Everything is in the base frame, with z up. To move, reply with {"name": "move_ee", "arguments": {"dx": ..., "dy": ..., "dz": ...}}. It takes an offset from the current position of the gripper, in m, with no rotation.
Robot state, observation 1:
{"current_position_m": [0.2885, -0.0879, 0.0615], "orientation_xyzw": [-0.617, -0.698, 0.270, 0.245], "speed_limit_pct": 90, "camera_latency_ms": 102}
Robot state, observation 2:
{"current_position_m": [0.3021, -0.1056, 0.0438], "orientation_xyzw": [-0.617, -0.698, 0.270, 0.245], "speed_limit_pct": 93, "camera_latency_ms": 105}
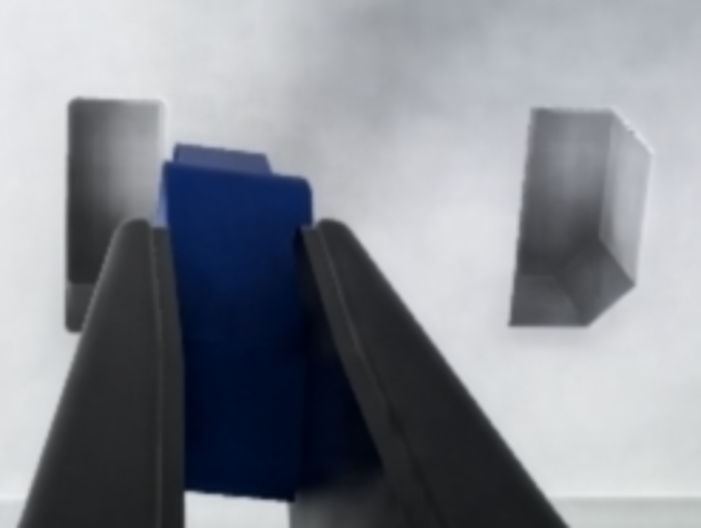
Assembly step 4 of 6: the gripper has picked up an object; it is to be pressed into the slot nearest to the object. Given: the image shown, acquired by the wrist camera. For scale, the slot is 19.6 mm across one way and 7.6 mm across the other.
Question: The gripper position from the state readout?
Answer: [0.3021, -0.1056, 0.0438]
